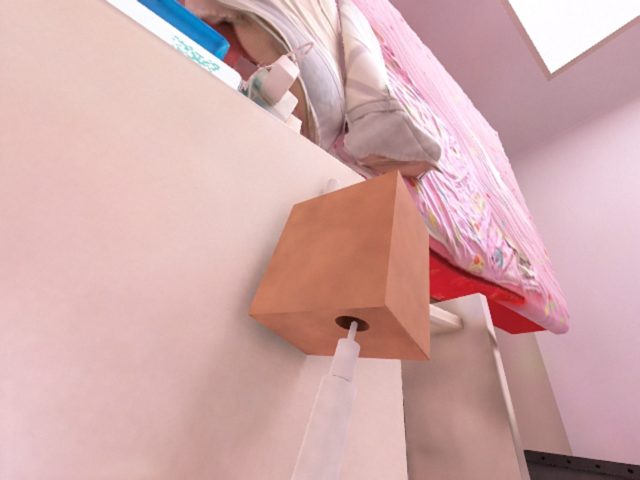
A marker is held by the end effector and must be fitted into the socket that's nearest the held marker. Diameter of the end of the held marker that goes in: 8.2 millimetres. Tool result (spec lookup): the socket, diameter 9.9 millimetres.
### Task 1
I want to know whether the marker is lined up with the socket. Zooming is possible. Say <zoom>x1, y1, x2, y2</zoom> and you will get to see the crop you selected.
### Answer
<zoom>270, 280, 440, 450</zoom>
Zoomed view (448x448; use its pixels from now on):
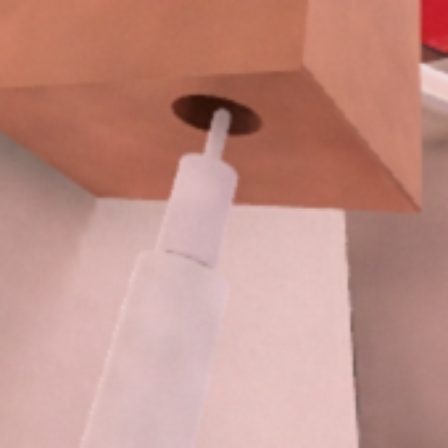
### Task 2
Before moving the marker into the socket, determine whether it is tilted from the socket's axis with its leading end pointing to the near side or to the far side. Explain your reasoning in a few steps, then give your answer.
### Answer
If it were straight, the marker would be seen about 67° from end-on
It's seen about 62° from end-on
Its back end leans 67 - 62 = 5° to the near side, so its leading end points to the far side
So: far side
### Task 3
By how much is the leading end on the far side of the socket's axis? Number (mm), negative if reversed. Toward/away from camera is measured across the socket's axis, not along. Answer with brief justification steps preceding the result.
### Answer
Leading end at (224, 110), socket at (216, 116)
Gap along the axis ≈ 1.3 mm
Pushed straight in, it lands at (225, 98)
Its miss has a component of 19.1 px to the near side
Scale that way ≈ 3.93 px/mm
Offset = 19.1 / 3.93 = 4.9 mm
So: -4.9
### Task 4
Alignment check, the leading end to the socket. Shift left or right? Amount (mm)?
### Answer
left, 0.7 mm
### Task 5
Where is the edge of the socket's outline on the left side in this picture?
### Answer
(170, 106)
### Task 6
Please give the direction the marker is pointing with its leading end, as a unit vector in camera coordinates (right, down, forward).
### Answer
[0.31, -0.69, 0.65]
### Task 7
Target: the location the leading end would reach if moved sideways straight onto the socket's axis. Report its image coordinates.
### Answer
(214, 127)
